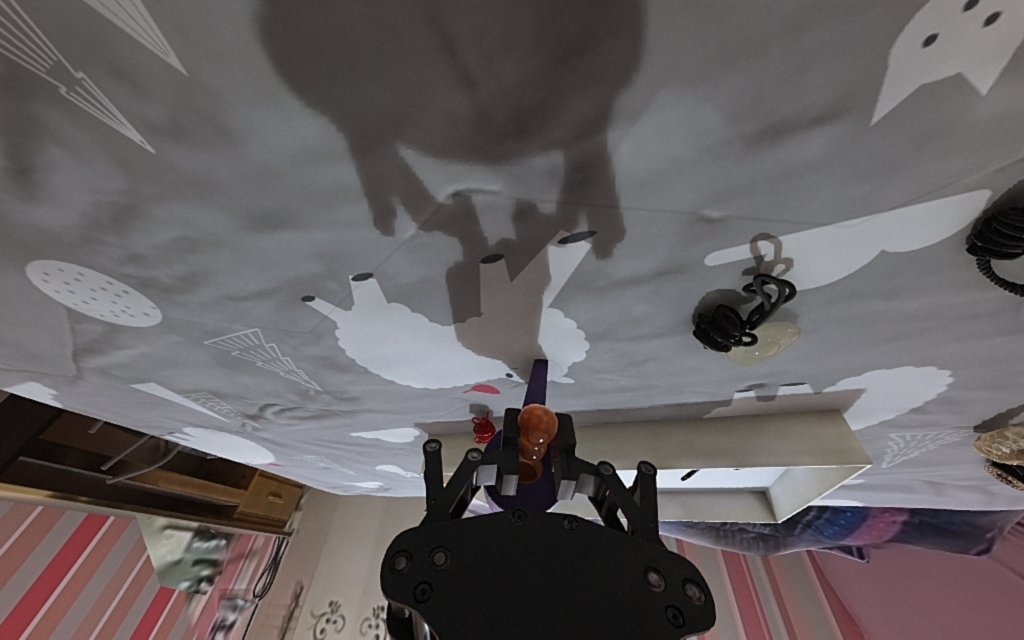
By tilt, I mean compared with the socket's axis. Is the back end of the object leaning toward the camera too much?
No
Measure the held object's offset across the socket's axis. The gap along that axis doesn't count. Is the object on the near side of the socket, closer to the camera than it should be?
No
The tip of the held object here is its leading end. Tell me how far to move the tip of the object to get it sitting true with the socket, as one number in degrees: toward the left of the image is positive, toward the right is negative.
-2°
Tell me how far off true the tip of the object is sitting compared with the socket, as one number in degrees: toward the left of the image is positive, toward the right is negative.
2°
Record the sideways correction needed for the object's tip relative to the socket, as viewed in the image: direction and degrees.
Right, 2°
